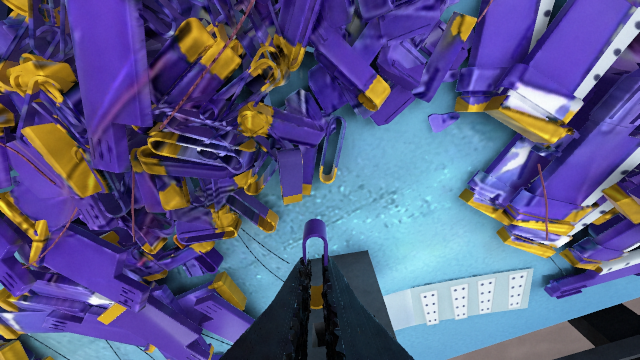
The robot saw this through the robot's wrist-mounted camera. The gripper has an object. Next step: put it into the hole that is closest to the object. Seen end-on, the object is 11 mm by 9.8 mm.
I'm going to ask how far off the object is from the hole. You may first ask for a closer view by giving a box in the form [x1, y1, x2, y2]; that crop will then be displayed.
[210, 160, 410, 360]
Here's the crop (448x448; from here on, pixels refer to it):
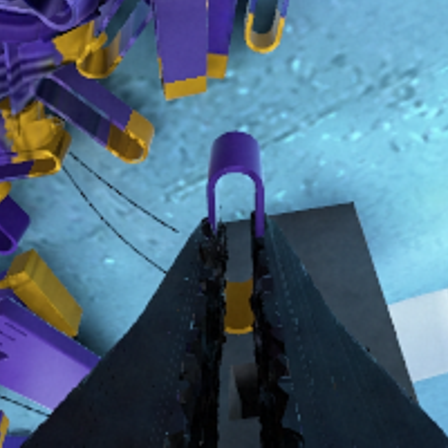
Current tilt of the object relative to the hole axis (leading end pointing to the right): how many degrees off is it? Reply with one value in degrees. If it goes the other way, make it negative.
-10
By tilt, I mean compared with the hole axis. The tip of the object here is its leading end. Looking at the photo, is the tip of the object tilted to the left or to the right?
To the left.
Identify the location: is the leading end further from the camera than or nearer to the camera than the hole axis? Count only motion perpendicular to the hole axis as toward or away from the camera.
nearer
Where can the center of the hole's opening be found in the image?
(251, 388)
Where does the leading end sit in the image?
(238, 309)
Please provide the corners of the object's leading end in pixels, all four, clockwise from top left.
(222, 287), (254, 286), (255, 334), (220, 335)
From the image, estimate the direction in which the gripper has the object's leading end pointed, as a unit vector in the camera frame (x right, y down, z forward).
[0.01, 0.93, 0.37]
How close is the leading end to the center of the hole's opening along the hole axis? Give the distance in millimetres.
31 mm
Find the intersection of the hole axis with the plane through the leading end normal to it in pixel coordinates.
(224, 299)
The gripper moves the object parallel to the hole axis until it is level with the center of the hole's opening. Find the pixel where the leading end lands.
(264, 400)
